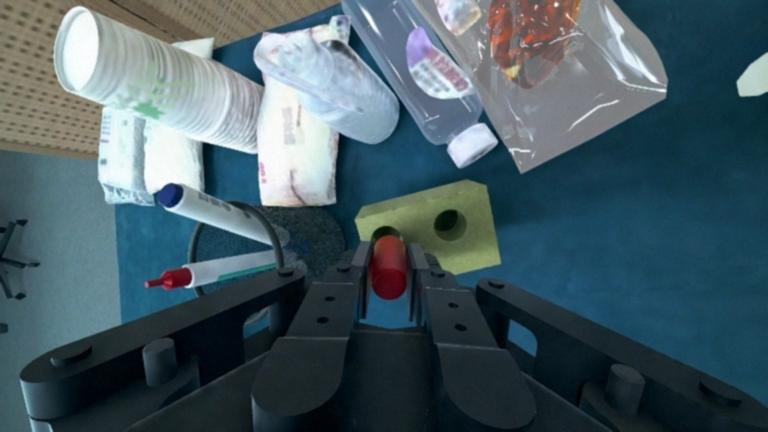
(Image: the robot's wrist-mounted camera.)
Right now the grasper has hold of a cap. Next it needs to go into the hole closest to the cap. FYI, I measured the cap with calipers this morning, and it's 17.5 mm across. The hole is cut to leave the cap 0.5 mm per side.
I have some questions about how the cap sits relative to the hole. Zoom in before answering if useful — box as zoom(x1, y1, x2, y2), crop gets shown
zoom(350, 200, 450, 300)
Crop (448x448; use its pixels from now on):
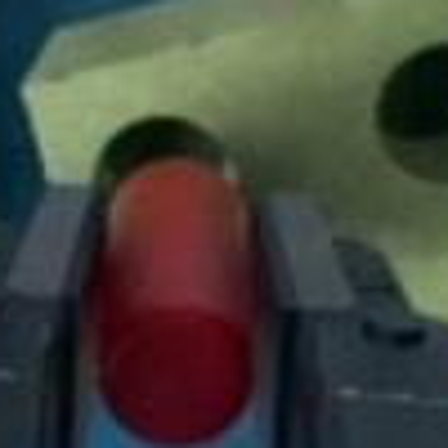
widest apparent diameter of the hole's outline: 144 px
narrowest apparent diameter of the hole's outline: 137 px
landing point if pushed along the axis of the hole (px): (177, 212)

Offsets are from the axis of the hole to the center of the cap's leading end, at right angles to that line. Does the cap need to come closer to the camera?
Yes.

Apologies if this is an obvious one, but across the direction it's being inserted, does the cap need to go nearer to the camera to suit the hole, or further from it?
nearer
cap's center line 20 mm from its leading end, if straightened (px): (176, 286)
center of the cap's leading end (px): (177, 225)
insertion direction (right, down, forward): [0.02, -0.21, 0.98]
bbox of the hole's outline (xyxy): [91, 116, 234, 253]
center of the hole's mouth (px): (163, 185)
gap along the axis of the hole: 5.2 mm
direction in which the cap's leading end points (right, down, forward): [0.02, -0.20, 0.98]
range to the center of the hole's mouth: 15.9 cm
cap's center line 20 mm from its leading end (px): (176, 285)
